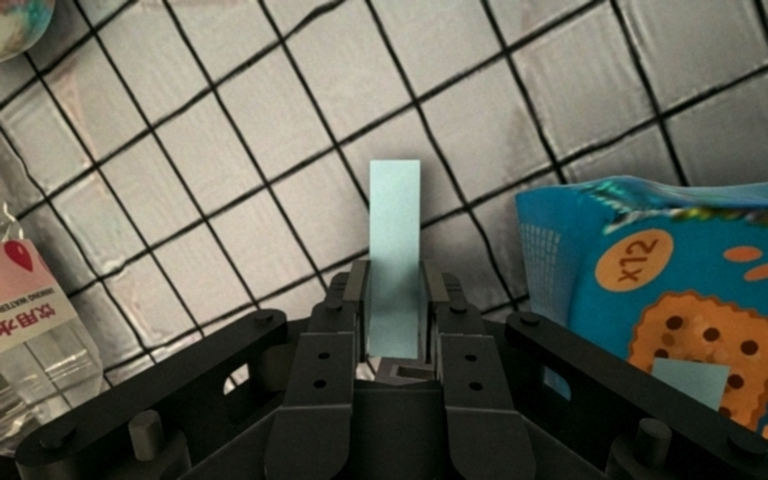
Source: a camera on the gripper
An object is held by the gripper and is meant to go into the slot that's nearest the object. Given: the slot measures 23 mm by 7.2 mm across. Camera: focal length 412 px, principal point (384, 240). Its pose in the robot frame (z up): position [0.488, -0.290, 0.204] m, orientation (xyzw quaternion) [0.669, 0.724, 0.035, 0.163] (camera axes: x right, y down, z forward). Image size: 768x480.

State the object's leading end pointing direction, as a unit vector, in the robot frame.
[0.98, 0.08, 0.20]

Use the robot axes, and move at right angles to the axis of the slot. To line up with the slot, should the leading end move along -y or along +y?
+y

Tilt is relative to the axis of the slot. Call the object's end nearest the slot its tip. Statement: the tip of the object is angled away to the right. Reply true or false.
true

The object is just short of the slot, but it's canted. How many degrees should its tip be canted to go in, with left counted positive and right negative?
+2°

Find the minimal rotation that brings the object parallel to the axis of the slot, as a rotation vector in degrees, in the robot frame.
[0, 11, -3]

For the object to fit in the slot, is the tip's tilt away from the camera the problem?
No

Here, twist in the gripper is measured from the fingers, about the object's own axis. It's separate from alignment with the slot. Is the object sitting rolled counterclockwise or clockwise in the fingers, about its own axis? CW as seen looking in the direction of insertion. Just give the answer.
clockwise

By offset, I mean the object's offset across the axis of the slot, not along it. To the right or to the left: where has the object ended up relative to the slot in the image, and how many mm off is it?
To the left, 13 mm

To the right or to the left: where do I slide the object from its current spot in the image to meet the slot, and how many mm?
To the right, 13 mm
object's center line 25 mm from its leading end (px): (394, 293)
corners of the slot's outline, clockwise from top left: (398, 365), (455, 373), (454, 383), (395, 376)
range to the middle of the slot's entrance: 17.3 cm
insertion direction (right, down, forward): [-0.02, 0.96, 0.28]
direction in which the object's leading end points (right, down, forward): [-0.01, 1.00, 0.08]
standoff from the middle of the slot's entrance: 8 mm
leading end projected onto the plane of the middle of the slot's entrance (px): (392, 373)
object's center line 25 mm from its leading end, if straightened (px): (395, 297)
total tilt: 12°
